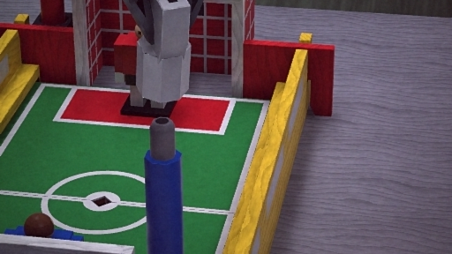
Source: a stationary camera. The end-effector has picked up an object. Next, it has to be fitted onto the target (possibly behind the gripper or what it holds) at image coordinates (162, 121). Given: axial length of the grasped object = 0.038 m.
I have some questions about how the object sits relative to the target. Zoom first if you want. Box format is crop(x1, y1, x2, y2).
crop(100, 0, 280, 180)
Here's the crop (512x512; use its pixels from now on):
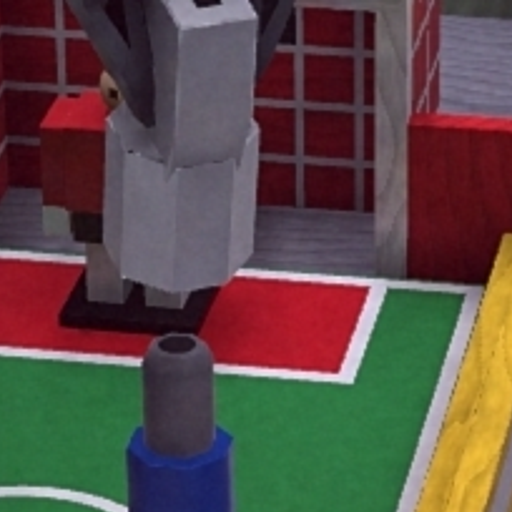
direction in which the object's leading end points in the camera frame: [-0.06, 0.78, 0.62]
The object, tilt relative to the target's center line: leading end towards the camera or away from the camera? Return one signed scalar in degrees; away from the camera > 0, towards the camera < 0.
10
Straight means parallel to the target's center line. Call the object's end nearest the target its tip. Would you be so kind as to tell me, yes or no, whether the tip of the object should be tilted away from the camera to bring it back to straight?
No
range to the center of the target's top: 45.7 cm
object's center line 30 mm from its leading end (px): (186, 33)
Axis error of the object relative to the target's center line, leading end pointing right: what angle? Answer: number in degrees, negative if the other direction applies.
-3
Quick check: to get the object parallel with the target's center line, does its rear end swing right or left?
left
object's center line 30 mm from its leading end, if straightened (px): (171, 9)
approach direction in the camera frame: [0.00, 0.88, 0.48]
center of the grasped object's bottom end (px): (177, 249)
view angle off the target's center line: 62°
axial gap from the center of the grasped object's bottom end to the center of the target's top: 12.8 mm
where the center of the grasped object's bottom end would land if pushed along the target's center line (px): (180, 346)
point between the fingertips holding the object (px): (188, 116)
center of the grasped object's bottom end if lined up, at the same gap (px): (174, 247)
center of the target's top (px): (177, 344)
